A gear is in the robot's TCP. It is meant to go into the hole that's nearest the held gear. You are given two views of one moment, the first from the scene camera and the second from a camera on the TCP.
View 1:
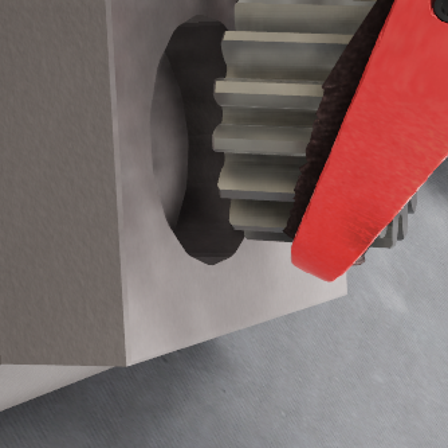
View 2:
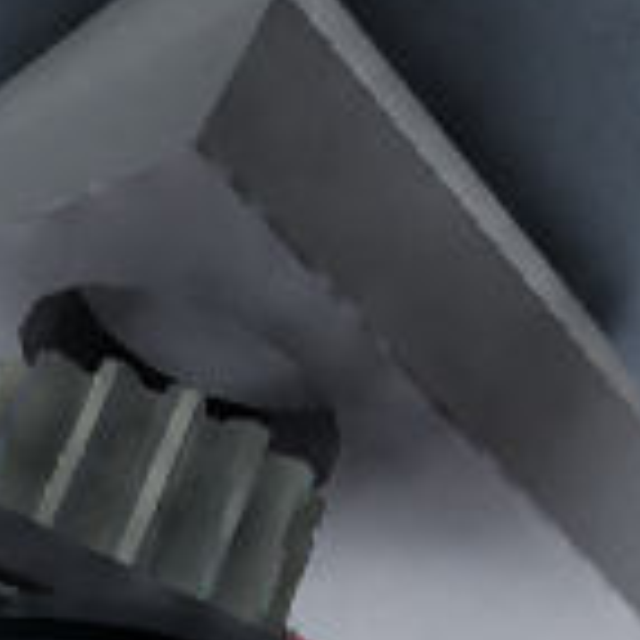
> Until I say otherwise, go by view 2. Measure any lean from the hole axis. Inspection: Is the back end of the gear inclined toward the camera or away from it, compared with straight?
The back end is inclined 7.3° away from the camera.
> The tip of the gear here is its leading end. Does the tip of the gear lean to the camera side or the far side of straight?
It leans to the camera side, by 7.3°.
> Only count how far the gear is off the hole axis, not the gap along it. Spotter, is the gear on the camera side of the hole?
Yes
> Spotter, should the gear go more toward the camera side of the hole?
No
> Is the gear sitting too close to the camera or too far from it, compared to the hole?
Too close
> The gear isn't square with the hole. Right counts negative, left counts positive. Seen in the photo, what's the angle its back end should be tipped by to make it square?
3.2°
